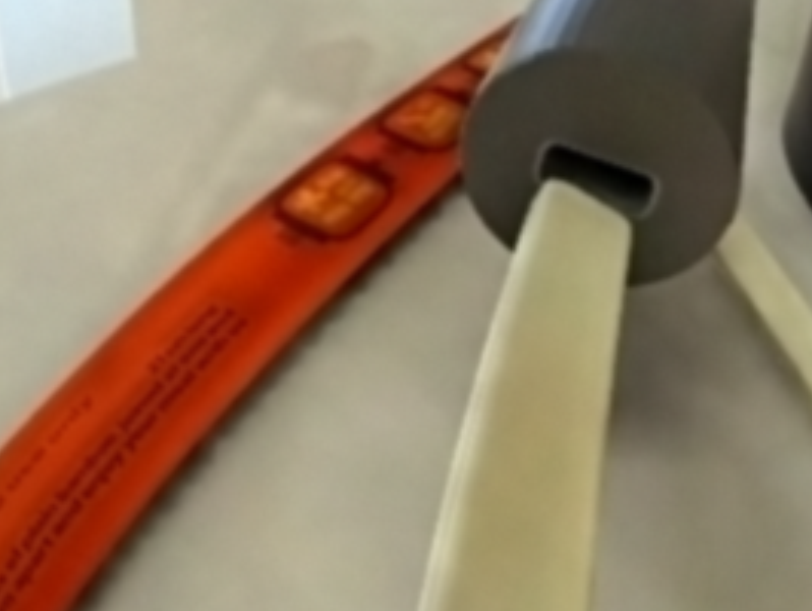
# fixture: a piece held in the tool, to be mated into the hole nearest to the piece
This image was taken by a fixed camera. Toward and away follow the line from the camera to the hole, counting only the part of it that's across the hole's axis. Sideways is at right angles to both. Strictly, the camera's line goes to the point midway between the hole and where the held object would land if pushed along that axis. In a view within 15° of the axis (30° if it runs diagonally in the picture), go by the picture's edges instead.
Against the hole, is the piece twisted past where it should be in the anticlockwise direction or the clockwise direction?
clockwise

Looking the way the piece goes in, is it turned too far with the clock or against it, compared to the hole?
With it

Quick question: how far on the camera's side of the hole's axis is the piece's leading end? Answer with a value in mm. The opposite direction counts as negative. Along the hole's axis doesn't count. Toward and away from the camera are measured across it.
0

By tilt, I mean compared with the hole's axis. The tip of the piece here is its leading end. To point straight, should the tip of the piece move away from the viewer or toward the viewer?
toward

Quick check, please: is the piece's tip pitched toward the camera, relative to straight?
No

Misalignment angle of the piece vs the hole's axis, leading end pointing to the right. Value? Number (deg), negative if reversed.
-1

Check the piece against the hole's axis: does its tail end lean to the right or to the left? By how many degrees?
right, 1°
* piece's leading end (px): (586, 204)
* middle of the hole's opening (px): (596, 180)
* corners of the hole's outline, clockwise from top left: (548, 140), (658, 179), (642, 219), (535, 181)
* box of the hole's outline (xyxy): [535, 140, 658, 219]
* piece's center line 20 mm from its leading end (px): (551, 356)
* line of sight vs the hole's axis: 38°
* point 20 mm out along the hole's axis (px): (555, 336)

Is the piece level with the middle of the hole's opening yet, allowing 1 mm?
no
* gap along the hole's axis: 4 mm
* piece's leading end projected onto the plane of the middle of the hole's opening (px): (593, 179)
